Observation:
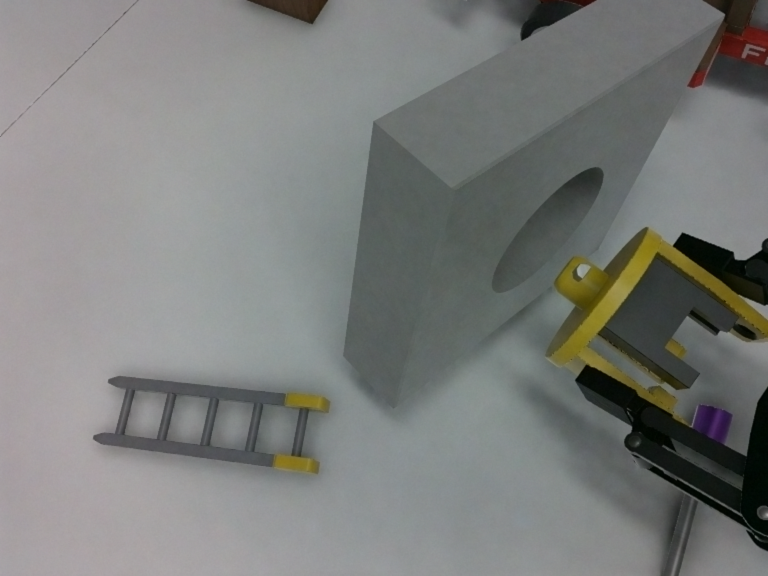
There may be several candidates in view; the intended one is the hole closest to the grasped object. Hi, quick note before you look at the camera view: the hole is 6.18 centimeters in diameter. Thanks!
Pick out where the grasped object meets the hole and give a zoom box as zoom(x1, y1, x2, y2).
zoom(328, 60, 768, 500)
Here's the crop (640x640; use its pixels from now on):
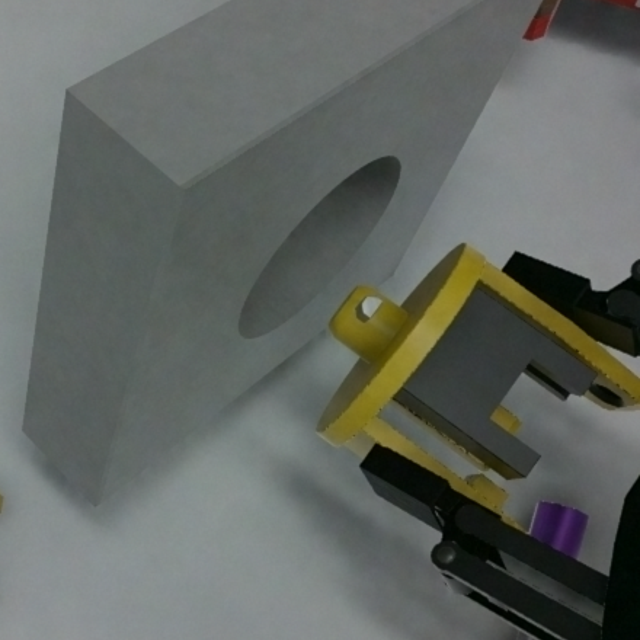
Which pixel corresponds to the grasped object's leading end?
x=342, y=305
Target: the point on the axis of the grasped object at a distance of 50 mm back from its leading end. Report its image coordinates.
x=507, y=425
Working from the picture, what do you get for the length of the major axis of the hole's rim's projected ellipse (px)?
236 px
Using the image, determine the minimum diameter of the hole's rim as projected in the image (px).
63 px
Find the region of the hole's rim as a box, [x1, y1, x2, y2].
[238, 155, 400, 338]
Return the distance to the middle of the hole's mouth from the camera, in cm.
30.5 cm
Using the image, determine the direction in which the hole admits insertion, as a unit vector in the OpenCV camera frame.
[-0.67, -0.65, 0.37]
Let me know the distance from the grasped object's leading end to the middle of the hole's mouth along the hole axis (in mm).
16.8 mm
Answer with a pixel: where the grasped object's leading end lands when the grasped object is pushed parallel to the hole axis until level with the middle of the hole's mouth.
x=293, y=263
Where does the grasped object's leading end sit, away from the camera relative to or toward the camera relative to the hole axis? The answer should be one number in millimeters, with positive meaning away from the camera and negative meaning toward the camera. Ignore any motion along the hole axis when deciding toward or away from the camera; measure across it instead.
-11.4
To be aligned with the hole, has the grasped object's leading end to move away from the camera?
yes
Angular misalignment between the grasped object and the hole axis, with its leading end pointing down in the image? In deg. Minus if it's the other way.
+4
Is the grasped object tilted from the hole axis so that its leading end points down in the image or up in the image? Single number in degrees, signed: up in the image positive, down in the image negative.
-4
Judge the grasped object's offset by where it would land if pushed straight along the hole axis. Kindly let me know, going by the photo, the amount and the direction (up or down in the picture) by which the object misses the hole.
Down, 6.9 mm
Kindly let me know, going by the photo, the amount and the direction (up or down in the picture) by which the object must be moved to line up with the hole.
Up, 6.9 mm
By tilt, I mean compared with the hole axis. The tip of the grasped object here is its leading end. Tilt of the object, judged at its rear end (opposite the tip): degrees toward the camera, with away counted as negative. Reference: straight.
-16°
